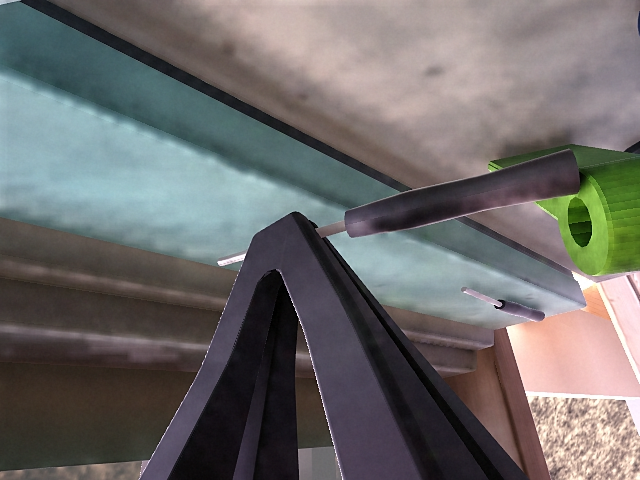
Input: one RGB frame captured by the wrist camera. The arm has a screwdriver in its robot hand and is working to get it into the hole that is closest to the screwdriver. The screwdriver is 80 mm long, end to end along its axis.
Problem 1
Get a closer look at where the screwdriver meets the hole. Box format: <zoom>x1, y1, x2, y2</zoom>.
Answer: <zoom>350, 30, 610, 290</zoom>
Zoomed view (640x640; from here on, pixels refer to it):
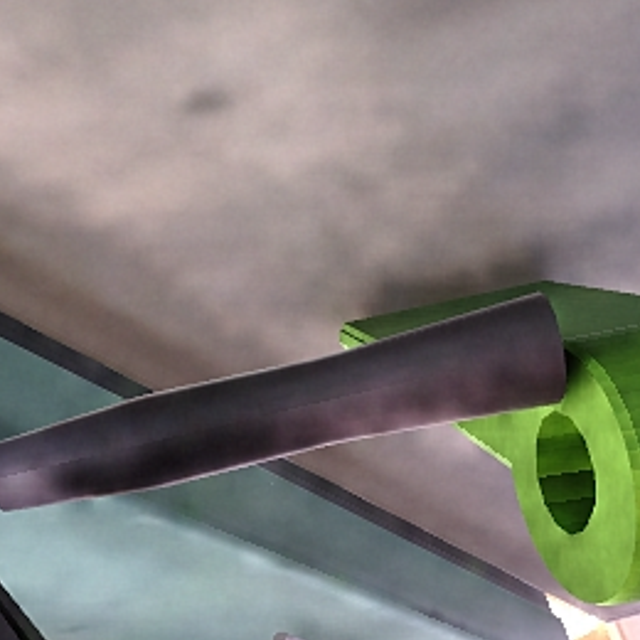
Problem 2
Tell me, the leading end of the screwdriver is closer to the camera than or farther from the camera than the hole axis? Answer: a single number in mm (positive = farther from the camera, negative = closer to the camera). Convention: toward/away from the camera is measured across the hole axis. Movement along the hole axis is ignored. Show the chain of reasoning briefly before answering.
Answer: Leading end at (549, 347), hole at (563, 474)
Gap along the axis ≈ 0.7 mm
Pushed straight in, it lands at (561, 345)
Its miss has a component of 21.0 px closer to the camera
Scale that way ≈ 6.74 px/mm
Offset = 21.0 / 6.74 = 3.1 mm
Answer: -3.1
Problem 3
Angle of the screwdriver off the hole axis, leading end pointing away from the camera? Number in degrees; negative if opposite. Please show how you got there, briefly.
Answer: If it were straight, the screwdriver would be seen about 69° from end-on
It's seen about 79° from end-on
Its tail end leans 79 - 69 = 10° farther from the camera, so its leading end points closer to the camera
Answer: -10
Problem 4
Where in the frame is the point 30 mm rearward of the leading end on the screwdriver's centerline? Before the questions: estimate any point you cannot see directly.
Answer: (103, 439)
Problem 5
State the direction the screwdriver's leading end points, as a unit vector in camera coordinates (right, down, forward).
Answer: [0.89, -0.16, -0.43]
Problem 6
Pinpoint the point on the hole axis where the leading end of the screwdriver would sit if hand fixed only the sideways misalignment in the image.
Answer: (551, 476)
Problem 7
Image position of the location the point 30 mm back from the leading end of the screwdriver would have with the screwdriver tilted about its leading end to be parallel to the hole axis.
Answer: (92, 436)
